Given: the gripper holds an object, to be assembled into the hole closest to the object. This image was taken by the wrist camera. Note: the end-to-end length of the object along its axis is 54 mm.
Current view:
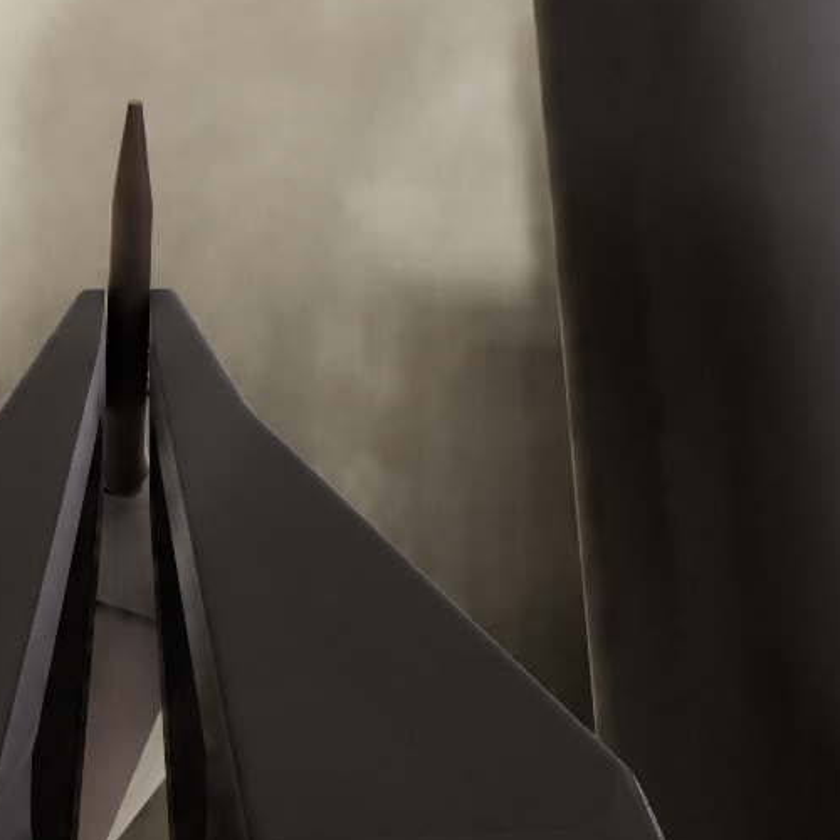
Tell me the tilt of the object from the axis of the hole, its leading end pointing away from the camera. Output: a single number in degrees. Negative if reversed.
7
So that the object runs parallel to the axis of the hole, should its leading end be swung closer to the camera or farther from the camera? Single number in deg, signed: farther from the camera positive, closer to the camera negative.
-7
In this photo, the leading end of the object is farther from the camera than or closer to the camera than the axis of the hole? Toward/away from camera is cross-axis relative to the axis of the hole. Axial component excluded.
Closer
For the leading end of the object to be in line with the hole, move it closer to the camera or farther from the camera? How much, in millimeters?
3.9 mm farther
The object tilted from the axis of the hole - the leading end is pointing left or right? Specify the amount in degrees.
14° right
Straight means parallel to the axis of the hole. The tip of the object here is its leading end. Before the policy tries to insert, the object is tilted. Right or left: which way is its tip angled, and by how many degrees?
Right, 14 degrees
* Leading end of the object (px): (123, 477)
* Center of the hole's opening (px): (117, 475)
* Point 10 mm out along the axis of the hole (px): (139, 416)
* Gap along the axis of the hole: 3.3 mm
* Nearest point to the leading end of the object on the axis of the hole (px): (124, 456)
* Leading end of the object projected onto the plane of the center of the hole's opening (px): (116, 496)
